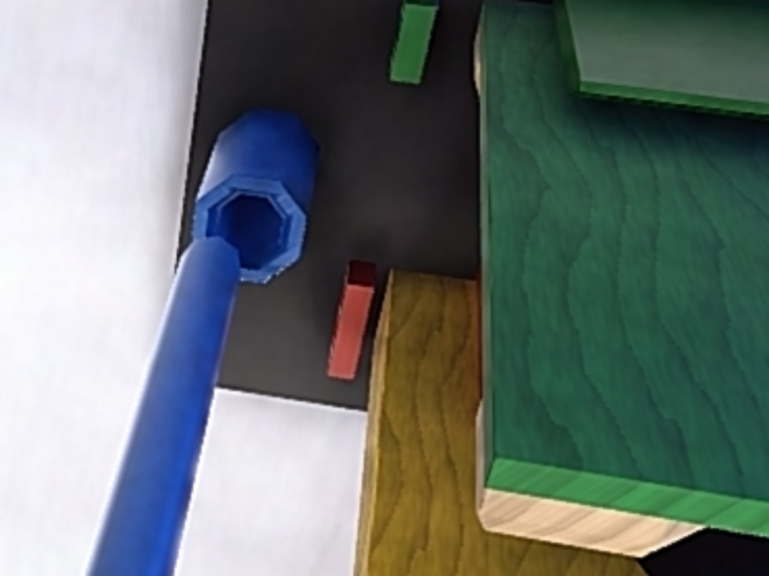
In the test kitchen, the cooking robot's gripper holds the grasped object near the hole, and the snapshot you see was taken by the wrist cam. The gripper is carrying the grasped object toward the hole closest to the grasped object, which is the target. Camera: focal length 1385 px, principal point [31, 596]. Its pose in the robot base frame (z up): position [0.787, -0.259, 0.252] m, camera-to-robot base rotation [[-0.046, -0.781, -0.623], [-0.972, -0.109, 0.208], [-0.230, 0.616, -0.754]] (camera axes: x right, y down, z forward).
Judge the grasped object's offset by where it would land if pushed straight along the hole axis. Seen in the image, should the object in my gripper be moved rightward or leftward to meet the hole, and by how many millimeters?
Rightward, 4.2 mm

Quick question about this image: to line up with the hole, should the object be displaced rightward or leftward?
It should be displaced rightward.

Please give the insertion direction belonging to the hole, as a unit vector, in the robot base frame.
[0.00, 0.00, -1.00]

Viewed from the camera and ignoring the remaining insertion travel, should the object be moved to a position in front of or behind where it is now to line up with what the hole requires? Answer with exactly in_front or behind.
in_front

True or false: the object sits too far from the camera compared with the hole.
True

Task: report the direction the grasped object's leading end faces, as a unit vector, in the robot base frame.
[-0.02, 0.02, -1.00]

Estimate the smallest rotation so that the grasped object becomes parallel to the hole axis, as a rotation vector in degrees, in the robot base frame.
[-1, -1, 0]

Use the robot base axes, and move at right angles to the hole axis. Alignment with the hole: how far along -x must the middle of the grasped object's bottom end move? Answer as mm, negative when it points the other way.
-0.9

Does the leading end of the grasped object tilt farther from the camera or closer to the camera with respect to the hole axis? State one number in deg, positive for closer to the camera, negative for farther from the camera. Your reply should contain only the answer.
-1

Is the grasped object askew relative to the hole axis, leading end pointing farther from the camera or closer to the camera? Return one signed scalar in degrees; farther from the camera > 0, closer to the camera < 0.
1

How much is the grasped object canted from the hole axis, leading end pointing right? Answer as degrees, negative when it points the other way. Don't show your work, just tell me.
-1
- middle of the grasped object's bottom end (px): [213, 256]
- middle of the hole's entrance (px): [247, 230]
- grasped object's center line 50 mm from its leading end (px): [171, 414]
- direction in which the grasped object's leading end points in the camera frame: [0.21, -0.61, 0.77]
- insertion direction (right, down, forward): [0.23, -0.62, 0.75]
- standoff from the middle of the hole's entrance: 8.9 mm
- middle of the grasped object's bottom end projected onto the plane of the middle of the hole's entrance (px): [220, 233]
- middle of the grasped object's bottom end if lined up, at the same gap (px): [241, 253]
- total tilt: 2 degrees
